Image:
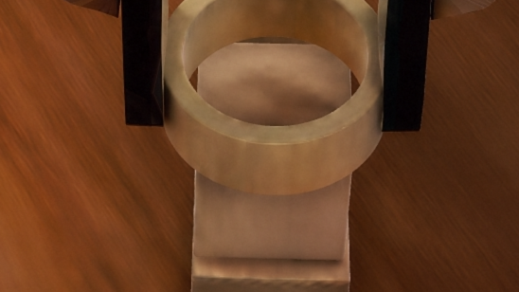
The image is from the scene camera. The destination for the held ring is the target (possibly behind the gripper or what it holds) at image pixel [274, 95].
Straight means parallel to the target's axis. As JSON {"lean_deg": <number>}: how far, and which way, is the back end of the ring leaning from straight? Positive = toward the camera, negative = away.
{"lean_deg": 6.8}

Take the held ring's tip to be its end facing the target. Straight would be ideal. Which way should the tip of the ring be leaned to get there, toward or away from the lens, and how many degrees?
Toward the lens, 6.8°

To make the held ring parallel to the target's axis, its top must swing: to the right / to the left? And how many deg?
0.9° right

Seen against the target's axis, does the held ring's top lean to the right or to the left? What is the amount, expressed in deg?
0.9° left

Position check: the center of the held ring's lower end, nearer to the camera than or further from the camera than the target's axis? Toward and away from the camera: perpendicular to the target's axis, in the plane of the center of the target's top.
Nearer

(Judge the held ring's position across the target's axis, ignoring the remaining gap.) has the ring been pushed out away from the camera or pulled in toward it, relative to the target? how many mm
pulled in toward the camera, 8.8 mm
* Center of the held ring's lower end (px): [273, 107]
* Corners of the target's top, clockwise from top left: [197, 40], [350, 43], [355, 152], [196, 149]
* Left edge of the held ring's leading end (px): [160, 102]
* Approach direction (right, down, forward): [0.01, 0.72, 0.69]
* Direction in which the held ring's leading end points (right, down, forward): [0.03, 0.64, 0.77]
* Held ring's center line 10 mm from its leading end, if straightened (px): [275, 66]
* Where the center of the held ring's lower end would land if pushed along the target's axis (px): [272, 128]
